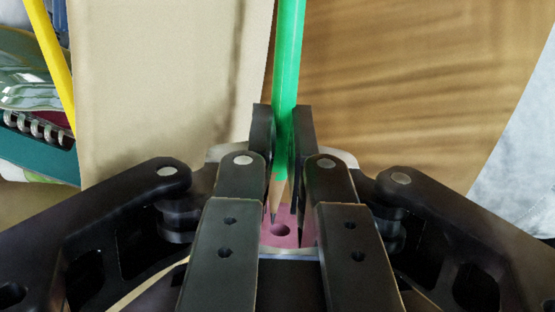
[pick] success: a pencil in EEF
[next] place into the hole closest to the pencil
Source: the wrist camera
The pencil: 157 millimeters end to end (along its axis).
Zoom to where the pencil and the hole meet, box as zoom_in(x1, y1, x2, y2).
zoom_in(210, 160, 310, 260)
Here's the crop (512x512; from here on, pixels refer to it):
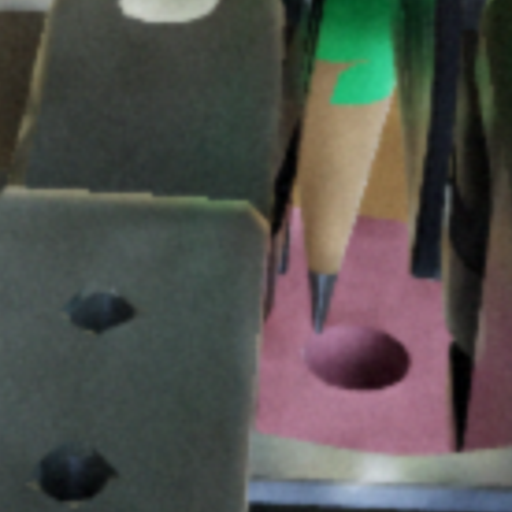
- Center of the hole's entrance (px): [356, 357]
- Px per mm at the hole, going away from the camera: 7.8
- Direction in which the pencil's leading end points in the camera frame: [-0.08, 0.92, 0.40]
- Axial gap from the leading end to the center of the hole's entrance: 2.0 mm
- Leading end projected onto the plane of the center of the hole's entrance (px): [316, 354]

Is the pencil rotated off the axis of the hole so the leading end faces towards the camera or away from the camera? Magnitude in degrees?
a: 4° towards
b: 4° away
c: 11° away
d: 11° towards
a

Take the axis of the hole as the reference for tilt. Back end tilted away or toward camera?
away
